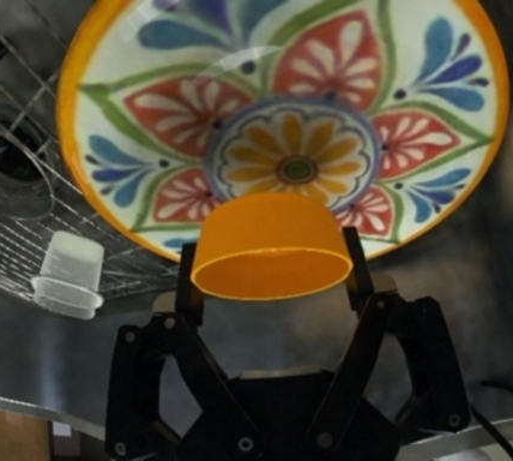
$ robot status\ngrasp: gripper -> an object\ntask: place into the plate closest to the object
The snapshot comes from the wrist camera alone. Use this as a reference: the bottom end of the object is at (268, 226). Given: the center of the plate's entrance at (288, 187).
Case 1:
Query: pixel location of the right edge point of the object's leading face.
(331, 220)
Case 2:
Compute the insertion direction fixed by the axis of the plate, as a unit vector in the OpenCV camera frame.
[-0.08, -0.84, 0.53]
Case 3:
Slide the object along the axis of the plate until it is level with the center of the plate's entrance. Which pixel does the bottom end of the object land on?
(265, 183)
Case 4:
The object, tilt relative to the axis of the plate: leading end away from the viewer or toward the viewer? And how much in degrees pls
5 degrees toward
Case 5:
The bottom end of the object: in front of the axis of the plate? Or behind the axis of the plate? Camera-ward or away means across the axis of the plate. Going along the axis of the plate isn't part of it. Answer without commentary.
in front
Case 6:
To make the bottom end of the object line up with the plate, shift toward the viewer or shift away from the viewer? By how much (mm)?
5.6 mm away
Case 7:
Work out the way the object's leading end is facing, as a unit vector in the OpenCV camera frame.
[-0.09, -0.89, 0.45]
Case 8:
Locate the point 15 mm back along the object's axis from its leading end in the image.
(270, 253)
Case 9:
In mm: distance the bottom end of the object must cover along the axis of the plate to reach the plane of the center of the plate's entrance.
29.1 mm
